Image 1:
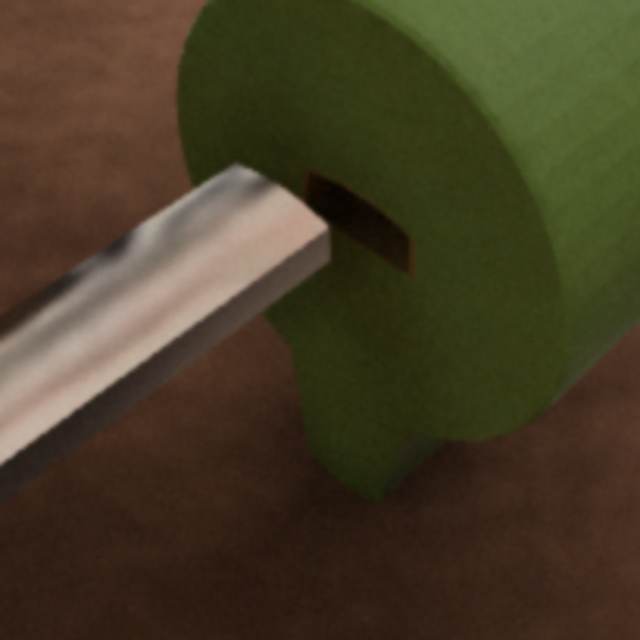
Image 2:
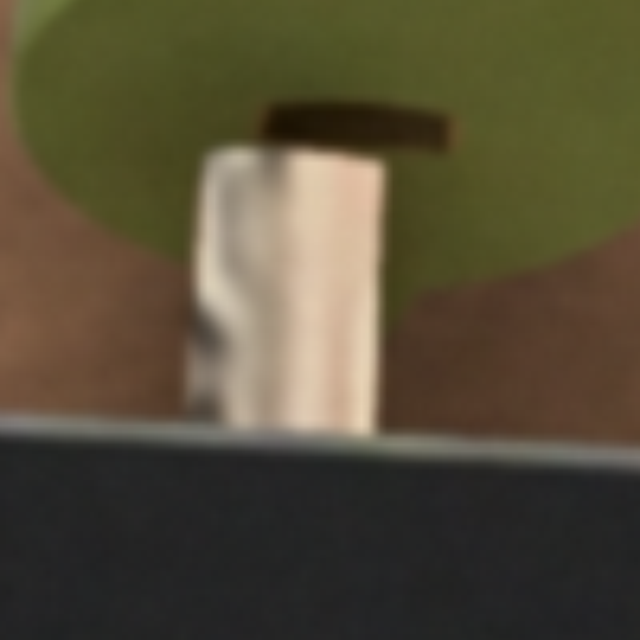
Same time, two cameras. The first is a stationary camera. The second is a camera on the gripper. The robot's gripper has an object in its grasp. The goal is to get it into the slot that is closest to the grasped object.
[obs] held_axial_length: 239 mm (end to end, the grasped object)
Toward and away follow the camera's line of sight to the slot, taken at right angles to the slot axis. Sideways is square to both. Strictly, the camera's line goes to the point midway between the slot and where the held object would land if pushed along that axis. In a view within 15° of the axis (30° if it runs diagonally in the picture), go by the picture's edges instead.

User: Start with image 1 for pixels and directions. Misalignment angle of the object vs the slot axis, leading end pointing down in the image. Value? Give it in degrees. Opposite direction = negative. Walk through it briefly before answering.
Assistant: Leading end at (281, 206)
20 mm back along its center line: (109, 325)
If it were straight, that would be at (109, 324)
The difference has a component of 0.1 px down in the image
At about 11.7 px/mm, that's 0.1 / 11.7 = 0.0 mm
Its tail end leans asin(0.0 / 20) = 0° that way
Final answer: 0
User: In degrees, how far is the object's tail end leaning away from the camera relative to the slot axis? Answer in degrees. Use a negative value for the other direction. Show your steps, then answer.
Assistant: If it were straight, the object would be seen about 59° from end-on
It's seen about 59° from end-on
Its tail end leans 59 - 59 = 0°
Final answer: 0
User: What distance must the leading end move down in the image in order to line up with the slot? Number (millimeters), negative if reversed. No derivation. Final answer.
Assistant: 5.1
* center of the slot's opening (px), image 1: (357, 218)
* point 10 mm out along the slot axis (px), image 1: (281, 274)
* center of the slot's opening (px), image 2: (358, 124)
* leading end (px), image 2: (292, 169)
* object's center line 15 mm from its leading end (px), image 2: (283, 358)
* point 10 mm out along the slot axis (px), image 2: (354, 244)
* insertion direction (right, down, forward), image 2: [0.07, -0.91, 0.41]
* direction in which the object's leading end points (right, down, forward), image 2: [0.07, -0.91, 0.40]
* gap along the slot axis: 5.4 mm
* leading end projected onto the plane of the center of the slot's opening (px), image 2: (295, 103)
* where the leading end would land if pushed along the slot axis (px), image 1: (322, 178)
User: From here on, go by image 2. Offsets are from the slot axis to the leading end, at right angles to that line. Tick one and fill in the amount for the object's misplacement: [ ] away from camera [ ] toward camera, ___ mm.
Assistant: Toward camera, 2.5 mm
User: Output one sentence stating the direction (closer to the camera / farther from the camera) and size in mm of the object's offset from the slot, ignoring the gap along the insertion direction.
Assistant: The object is 2.5 mm closer to the camera.
